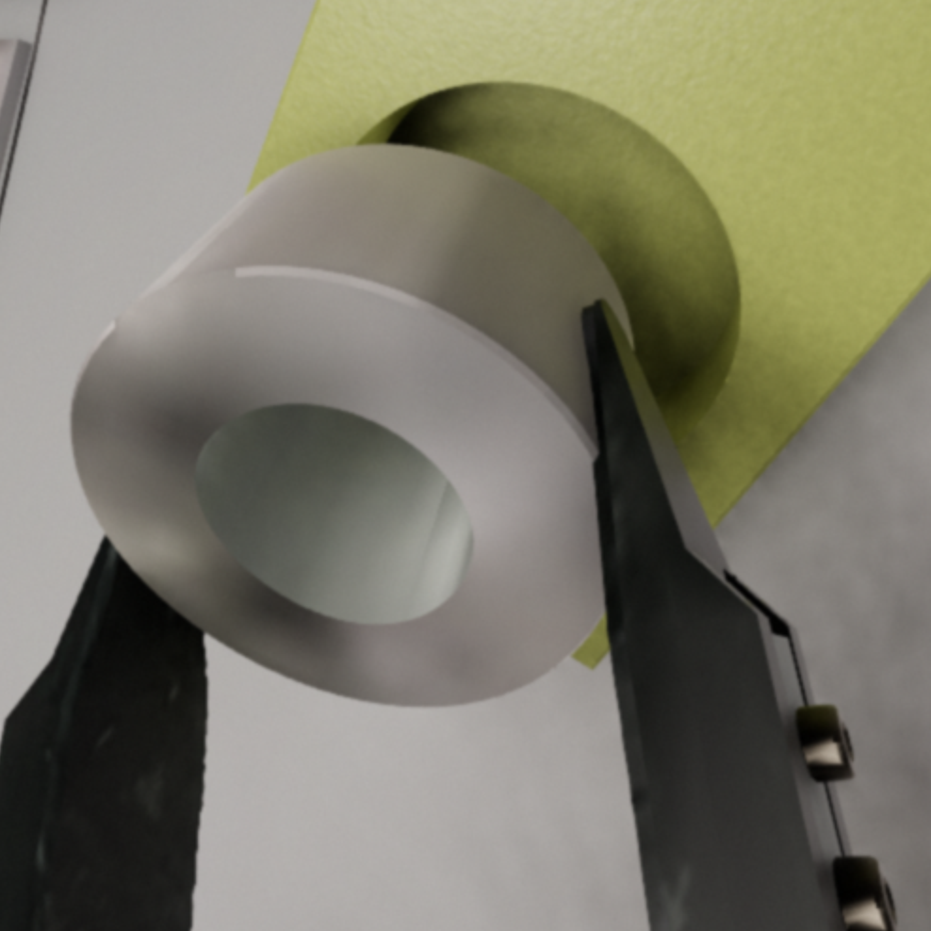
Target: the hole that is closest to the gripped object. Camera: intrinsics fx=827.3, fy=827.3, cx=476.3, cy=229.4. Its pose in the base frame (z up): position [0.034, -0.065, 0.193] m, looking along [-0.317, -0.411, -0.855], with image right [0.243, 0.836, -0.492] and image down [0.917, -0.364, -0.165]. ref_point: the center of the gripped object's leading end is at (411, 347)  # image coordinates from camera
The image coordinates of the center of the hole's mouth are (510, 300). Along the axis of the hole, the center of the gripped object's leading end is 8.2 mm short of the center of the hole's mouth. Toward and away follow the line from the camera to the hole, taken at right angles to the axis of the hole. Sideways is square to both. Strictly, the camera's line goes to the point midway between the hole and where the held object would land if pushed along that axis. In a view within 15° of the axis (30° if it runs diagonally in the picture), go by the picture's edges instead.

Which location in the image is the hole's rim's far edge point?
(409, 440)
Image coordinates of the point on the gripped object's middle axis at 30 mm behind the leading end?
(338, 503)
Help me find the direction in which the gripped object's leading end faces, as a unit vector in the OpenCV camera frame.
[0.20, -0.45, 0.87]
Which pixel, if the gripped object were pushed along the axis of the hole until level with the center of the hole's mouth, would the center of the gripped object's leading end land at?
(430, 322)
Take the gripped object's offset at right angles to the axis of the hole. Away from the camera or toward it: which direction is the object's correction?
Toward the camera.
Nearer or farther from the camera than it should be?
farther
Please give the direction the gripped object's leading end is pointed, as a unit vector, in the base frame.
[-0.64, -0.02, -0.77]
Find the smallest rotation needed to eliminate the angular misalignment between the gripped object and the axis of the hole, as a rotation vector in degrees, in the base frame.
[1, -8, -1]
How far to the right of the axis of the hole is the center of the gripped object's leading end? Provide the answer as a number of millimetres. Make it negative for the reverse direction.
-8
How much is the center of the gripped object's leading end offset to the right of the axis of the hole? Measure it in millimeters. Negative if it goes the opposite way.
-8
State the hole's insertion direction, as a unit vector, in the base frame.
[-0.53, 0.00, -0.85]
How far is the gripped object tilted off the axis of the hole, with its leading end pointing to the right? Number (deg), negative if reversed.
-8
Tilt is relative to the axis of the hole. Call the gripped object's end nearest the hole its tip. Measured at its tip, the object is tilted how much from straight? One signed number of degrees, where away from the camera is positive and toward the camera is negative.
-3°
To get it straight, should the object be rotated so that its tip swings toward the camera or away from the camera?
Away from the camera
